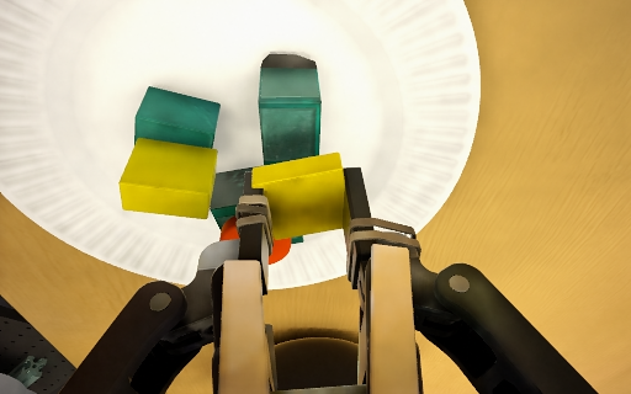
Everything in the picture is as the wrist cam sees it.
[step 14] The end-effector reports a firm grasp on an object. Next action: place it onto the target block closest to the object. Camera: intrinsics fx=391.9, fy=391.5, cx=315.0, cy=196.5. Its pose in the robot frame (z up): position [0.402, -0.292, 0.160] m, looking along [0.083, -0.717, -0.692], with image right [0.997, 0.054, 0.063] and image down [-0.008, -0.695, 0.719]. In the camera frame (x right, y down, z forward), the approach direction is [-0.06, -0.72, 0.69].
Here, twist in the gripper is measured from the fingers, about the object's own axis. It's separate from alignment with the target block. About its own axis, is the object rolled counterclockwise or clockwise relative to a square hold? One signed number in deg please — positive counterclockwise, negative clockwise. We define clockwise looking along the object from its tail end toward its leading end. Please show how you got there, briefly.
Across its leading end, its midline runs from [264, 196] to [345, 182]
Square in the fingers, that would run from [262, 191] to [345, 187]
So it's rolled about 10° counterclockwise
So: +10
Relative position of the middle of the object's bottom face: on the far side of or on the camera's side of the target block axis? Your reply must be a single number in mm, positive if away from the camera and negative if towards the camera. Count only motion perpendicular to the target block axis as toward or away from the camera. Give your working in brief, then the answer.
Leading end at [304, 189], target block at [290, 139]
Gap along the axis ≈ 24.5 mm
Pushed straight on, it lands at [301, 148]
Its miss has a component of 9.5 px away from the camera
Scale that way ≈ 1.91 px/mm
Offset = 9.5 / 1.91 = 5.0 mm
So: +5.0
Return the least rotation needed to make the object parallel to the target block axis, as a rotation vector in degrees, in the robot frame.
[0, -1, 0]
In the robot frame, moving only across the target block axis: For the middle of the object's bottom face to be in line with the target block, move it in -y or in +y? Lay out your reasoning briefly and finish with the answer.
Move right ≈ -4.3 mm, along [1.00, 0.06, 0.00]
Move away from the camera ≈ -5.0 mm, along [0.06, -1.00, 0.00]
y: -4.3 × 0.06 + -5.0 × -1.0 = 4.7 mm
So: +y
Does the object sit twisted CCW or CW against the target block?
It sits twisted 12° CCW.
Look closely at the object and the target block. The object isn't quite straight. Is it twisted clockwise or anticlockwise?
anticlockwise
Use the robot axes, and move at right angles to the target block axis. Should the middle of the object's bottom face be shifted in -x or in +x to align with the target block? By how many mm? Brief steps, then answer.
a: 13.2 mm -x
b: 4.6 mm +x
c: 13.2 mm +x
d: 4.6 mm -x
Move right ≈ -4.3 mm, along [1.00, 0.06, 0.00]
Move away from the camera ≈ -5.0 mm, along [0.06, -1.00, 0.00]
x: -4.3 × 1.0 + -5.0 × 0.06 = -4.6 mm
So: d
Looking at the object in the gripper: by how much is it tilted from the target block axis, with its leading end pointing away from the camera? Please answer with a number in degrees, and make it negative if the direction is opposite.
-1
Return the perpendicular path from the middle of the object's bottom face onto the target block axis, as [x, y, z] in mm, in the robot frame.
[-4.6, 4.7, 0.0]
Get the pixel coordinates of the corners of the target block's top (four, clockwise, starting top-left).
[257, 102], [322, 101], [319, 170], [264, 172]
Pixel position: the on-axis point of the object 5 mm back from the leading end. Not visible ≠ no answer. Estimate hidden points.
[305, 199]
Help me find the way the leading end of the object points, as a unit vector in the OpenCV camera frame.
[-0.08, -0.72, 0.69]
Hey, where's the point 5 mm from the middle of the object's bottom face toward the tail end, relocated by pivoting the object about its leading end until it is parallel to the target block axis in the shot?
[304, 199]
